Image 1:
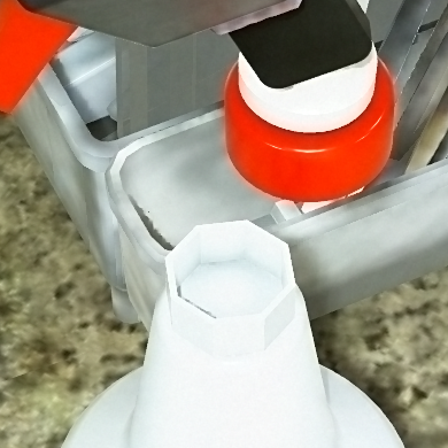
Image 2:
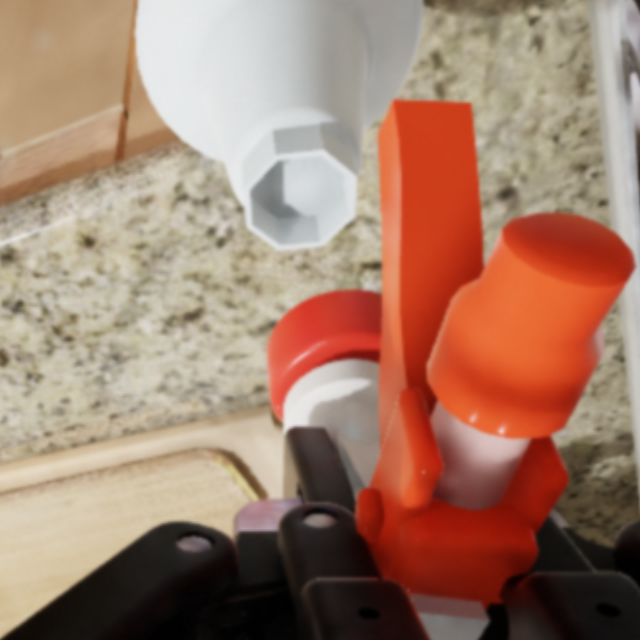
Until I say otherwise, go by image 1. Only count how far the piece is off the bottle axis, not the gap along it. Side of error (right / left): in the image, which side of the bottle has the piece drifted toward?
Right
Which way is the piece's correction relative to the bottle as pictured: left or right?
Left
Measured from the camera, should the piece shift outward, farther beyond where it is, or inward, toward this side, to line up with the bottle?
Inward
